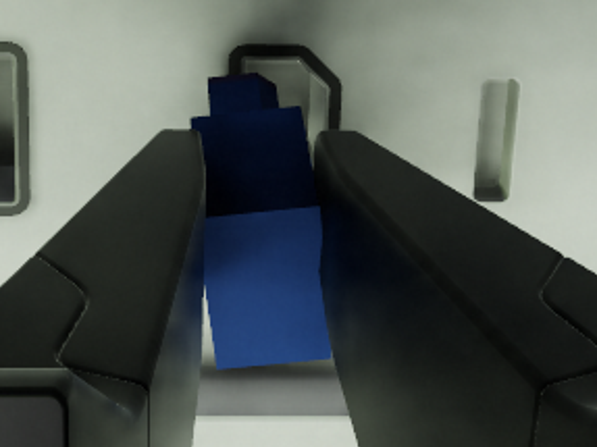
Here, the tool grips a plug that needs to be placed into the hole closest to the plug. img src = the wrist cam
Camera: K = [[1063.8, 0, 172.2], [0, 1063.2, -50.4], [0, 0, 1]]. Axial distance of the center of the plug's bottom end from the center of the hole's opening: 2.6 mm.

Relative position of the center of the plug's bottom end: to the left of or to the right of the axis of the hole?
left
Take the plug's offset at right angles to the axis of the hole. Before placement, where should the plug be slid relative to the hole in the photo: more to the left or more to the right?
It should be slid more to the right.
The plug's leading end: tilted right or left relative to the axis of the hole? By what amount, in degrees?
right, 4 deg
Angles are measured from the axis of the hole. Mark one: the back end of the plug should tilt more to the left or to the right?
right
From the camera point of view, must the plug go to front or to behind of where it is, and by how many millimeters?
To behind, 2.2 mm
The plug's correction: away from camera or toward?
Away from the camera.
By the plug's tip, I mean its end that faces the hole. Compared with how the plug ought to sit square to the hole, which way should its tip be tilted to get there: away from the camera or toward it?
Away from the camera
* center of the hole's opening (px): (280,129)
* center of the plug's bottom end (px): (247,129)
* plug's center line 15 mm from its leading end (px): (256,214)
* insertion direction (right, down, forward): [-0.02, -0.23, 0.97]
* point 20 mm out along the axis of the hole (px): (302,204)
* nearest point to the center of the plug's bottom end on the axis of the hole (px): (283,138)
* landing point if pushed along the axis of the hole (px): (245,121)
